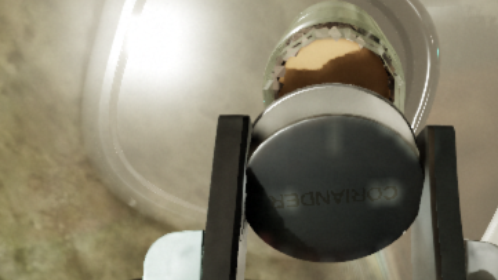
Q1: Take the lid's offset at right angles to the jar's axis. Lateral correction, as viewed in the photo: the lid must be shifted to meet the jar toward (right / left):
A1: Right

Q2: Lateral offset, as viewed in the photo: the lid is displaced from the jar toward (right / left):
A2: Left

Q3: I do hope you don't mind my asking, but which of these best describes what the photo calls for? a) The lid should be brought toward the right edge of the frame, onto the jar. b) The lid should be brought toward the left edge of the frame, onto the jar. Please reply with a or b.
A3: a

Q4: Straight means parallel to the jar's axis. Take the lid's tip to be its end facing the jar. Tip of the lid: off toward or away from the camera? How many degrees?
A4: Toward, 12°

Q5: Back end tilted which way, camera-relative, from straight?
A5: Away from the camera.

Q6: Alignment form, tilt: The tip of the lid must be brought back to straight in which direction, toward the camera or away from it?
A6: The tip must be brought back 12° away from the camera.

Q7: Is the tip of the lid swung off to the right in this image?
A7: No.

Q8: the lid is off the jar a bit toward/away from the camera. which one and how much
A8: away, 12.9 mm
